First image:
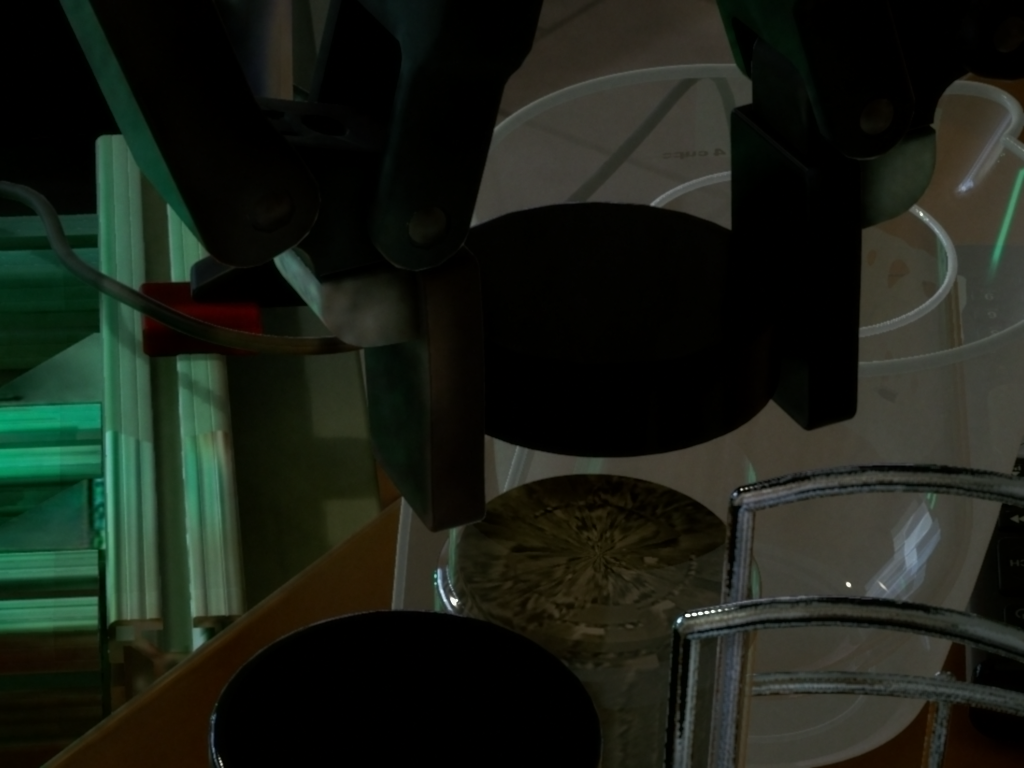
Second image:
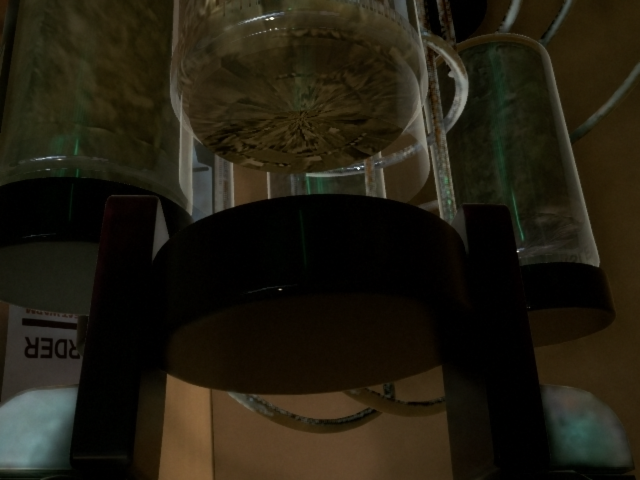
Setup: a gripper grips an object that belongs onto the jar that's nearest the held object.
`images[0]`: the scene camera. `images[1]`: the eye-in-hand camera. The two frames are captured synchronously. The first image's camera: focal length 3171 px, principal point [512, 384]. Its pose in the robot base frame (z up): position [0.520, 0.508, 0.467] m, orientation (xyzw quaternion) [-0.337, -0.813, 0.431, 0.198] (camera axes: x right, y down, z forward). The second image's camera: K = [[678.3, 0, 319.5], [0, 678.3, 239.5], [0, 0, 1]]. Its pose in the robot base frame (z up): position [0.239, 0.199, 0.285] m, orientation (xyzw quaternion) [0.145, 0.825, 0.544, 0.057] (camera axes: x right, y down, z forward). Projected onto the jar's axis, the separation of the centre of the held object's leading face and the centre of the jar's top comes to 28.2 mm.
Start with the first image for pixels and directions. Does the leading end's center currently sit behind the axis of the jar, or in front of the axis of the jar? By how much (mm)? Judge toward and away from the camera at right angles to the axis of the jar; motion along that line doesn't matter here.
behind, 1.6 mm
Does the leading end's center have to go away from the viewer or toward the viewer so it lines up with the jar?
toward
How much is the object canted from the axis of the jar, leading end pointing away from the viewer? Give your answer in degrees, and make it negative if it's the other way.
-3.4
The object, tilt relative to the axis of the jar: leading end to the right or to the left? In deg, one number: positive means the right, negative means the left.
1.4
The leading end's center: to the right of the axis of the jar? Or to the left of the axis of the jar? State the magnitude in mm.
left, 1.3 mm
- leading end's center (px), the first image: [600, 366]
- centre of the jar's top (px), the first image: [599, 554]
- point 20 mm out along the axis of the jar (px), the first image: [606, 428]
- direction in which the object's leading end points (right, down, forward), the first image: [-0.01, 0.87, 0.50]
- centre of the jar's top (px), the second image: [301, 118]
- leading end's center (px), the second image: [309, 272]
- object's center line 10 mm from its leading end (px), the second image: [314, 337]
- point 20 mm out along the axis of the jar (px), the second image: [308, 227]
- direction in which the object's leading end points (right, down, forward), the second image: [-0.07, -0.89, 0.46]
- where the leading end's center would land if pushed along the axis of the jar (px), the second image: [299, 111]
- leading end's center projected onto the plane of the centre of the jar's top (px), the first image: [590, 546]
